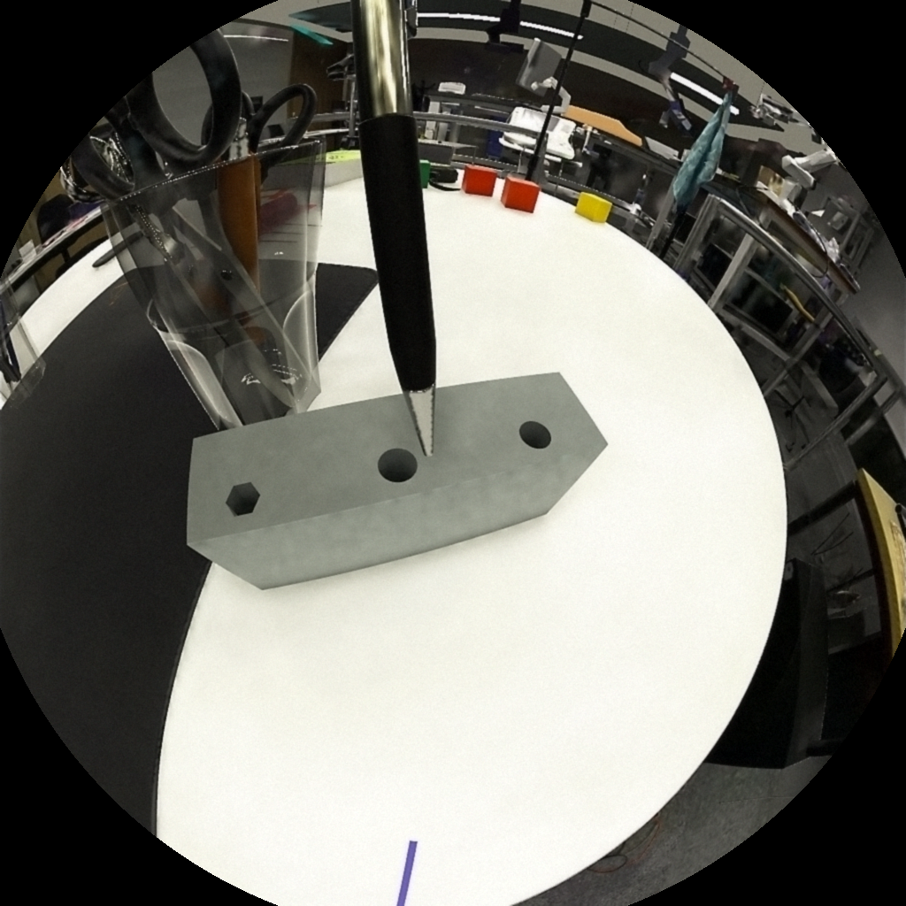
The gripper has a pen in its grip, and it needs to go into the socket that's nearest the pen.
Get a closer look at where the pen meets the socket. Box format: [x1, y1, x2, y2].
[340, 330, 550, 540]
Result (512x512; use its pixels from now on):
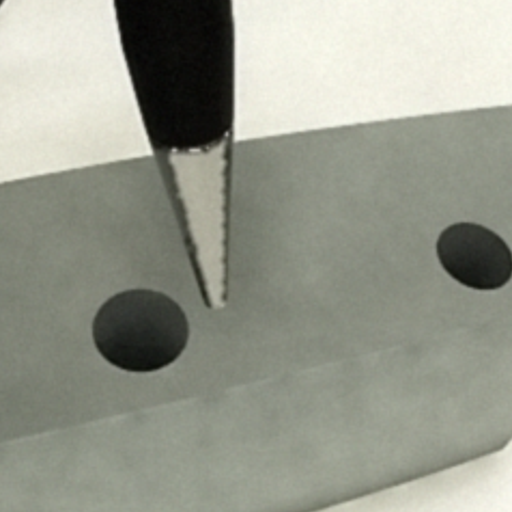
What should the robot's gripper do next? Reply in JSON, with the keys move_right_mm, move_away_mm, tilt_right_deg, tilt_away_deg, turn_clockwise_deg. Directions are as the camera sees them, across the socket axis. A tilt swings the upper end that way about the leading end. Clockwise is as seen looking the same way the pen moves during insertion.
{"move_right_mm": -7.3, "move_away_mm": 0.2, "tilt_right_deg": 12, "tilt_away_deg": -12, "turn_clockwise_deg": 0}
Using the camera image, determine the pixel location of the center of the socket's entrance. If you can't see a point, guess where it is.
[140, 329]
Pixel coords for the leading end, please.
[215, 302]
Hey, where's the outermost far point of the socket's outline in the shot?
[145, 289]
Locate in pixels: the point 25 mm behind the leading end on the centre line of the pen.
[182, 71]
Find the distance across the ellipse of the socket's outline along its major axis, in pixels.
96 px
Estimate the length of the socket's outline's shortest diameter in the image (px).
83 px
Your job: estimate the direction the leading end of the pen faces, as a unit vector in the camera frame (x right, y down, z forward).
[0.06, 0.71, 0.70]
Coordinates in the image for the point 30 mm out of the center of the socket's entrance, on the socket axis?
[146, 115]
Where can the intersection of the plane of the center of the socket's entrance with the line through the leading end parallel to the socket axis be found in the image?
[210, 337]
